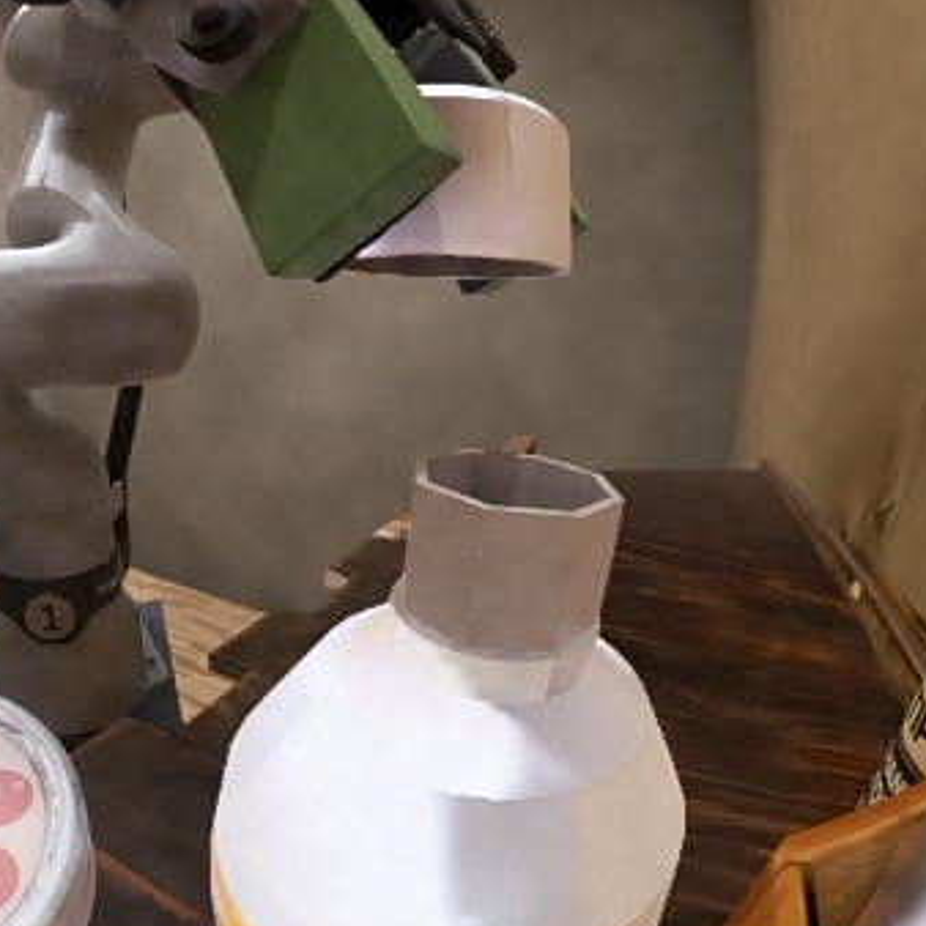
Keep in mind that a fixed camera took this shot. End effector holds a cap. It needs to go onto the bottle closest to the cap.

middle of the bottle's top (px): (516, 477)
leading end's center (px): (446, 268)
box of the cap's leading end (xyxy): [321, 254, 570, 279]
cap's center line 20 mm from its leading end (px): (444, 126)
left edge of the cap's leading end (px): (324, 269)
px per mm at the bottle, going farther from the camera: 2.2
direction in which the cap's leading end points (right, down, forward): [0.00, 0.97, 0.23]
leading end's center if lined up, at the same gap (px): (537, 274)
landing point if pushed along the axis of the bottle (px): (431, 451)

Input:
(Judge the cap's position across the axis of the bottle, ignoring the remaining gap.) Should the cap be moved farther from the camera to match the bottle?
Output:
No

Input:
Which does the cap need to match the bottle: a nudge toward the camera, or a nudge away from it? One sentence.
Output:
It needs a nudge toward the camera.

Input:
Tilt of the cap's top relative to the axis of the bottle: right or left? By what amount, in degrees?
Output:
left, 3°

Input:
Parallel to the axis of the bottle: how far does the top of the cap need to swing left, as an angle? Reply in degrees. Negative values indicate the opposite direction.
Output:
-3

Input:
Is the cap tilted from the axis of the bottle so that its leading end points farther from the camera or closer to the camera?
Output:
closer

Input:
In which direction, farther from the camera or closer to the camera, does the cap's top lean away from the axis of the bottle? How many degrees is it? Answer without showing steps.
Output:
farther, 3°
